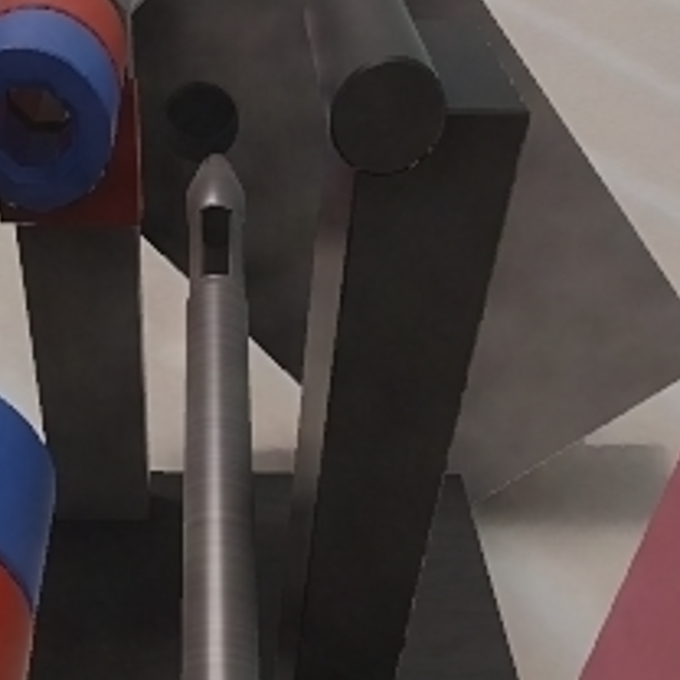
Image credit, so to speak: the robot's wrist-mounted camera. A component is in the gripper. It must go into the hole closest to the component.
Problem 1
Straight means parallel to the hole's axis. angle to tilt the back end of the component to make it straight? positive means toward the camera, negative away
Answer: +15°

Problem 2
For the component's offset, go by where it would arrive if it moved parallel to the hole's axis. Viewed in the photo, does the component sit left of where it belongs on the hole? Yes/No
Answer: No

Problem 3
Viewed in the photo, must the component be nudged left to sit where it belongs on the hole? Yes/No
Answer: Yes
